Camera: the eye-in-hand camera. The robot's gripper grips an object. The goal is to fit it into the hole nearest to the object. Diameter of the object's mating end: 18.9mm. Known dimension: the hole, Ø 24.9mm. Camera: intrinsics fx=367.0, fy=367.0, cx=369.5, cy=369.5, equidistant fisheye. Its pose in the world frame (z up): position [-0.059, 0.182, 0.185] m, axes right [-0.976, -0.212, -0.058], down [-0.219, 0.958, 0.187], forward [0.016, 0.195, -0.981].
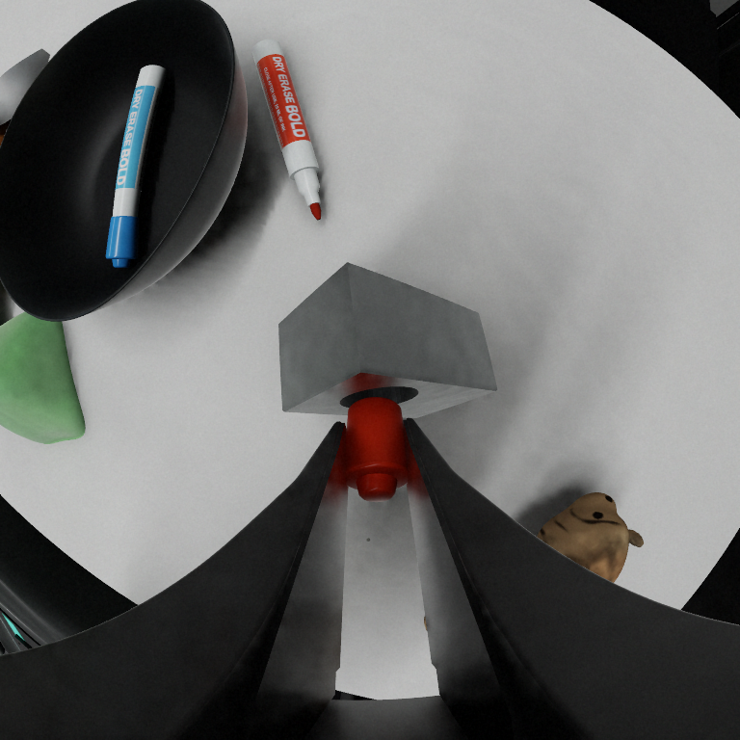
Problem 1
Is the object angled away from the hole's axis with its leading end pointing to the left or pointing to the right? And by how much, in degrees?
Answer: 4.7° right
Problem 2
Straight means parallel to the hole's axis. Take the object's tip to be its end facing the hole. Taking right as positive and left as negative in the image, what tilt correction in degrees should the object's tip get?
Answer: -4.7°
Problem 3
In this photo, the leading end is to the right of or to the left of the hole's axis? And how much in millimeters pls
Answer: 2 mm left
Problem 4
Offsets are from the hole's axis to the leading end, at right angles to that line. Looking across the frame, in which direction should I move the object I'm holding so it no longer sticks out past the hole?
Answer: To the right.
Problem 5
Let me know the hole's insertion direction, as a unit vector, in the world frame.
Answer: [0.33, -0.81, -0.48]
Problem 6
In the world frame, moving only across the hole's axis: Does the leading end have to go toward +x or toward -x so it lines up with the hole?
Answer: -x
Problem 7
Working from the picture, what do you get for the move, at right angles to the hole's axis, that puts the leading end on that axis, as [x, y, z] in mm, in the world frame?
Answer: [-1.7, -1.5, 1.3]
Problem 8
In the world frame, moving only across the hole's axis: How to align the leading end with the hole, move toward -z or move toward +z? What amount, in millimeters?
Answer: 1 mm +z
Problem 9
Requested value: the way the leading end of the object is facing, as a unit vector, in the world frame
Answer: [0.19, -0.60, -0.77]
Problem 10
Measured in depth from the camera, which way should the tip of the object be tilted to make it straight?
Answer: Toward the camera
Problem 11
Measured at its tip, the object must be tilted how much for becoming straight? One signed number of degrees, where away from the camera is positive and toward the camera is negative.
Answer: -21.7°
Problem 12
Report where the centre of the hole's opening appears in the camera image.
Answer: (379, 398)
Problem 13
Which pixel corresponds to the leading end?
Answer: (374, 412)
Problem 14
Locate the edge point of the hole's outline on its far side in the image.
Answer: (380, 407)
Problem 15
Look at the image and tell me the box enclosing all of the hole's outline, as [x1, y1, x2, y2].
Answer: [339, 386, 418, 408]
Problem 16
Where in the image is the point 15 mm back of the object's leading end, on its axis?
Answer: (375, 454)
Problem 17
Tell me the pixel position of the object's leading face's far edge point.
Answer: (375, 425)
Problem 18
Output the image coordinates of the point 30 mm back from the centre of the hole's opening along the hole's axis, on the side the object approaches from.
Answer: (392, 494)
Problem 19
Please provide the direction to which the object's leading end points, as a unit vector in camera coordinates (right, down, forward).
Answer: [-0.02, -0.77, 0.64]
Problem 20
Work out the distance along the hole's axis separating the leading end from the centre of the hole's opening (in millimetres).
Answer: 4
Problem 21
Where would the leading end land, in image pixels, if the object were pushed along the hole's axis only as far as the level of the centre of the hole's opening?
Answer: (373, 400)
